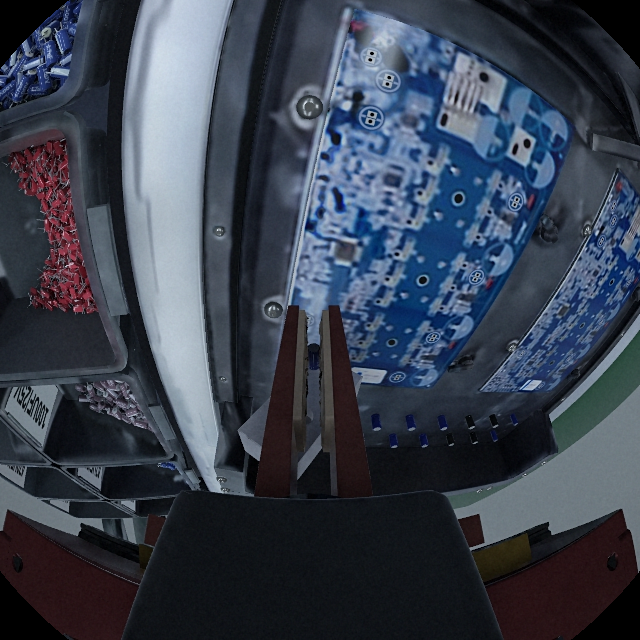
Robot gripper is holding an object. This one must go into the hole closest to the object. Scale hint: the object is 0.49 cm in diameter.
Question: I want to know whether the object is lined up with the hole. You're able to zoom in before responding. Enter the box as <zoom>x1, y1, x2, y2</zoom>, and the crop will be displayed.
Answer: <zoom>240, 320, 350, 430</zoom>
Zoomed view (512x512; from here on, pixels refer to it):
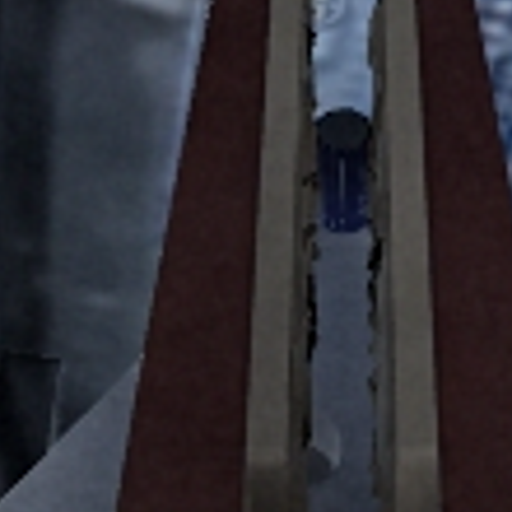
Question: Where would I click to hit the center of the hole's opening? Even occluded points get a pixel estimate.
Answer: (291, 446)
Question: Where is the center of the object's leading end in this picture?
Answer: (344, 213)
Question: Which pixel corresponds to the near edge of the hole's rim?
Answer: (287, 490)
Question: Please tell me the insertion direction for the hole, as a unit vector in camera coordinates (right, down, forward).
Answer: [-0.08, 0.76, 0.65]
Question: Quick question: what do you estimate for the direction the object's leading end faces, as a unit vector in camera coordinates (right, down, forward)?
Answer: [0.00, 0.70, 0.71]
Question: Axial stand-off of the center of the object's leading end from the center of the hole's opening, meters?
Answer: 0.0201 m
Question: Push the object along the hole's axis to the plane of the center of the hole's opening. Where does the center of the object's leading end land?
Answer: (331, 350)
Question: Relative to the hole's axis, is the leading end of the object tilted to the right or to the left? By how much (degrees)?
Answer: 4° right
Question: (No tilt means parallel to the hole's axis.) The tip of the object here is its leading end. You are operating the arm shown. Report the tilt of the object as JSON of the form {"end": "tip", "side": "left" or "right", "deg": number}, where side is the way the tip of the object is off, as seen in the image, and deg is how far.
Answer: {"end": "tip", "side": "right", "deg": 4}
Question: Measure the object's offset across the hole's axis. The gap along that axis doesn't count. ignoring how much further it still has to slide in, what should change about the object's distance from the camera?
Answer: make it closer
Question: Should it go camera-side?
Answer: Yes.
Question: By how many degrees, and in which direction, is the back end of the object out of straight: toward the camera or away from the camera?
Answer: 5°, toward the camera
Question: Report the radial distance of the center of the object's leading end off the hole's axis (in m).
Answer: 0.0111
